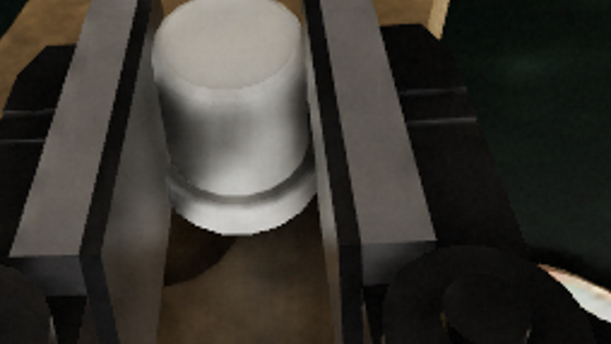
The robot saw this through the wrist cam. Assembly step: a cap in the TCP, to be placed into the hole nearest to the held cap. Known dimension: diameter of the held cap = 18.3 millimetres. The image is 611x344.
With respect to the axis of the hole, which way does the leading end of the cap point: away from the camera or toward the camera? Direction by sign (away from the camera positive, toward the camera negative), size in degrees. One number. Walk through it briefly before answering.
If it were straight, the cap would be seen about 33° from end-on
It's seen about 38° from end-on
Its rear end leans 38 - 33 = 5° away from the camera, so its leading end points toward the camera
Final answer: -5
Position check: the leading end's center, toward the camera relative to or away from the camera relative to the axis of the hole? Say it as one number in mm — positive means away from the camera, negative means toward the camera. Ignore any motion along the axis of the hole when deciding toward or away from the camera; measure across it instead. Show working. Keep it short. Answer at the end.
Leading end at (239, 162), hole at (158, 200)
Gap along the axis ≈ 3.7 mm
Pushed straight in, it lands at (241, 180)
Its miss has a component of 6.8 px away from the camera
Scale that way ≈ 7.98 px/mm
Offset = 6.8 / 7.98 = 0.9 mm
Final answer: 0.9
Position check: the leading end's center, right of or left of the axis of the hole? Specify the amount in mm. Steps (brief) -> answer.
Leading end at (239, 162), hole at (158, 200)
Gap along the axis ≈ 3.7 mm
Pushed straight in, it lands at (241, 180)
Its miss has a component of 84.8 px right
Scale that way ≈ 8.9 px/mm
Offset = 84.8 / 8.9 = 9.5 mm
Final answer: 9.5 mm right
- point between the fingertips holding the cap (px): (235, 96)
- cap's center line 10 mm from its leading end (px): (233, 100)
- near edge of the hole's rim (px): (166, 287)
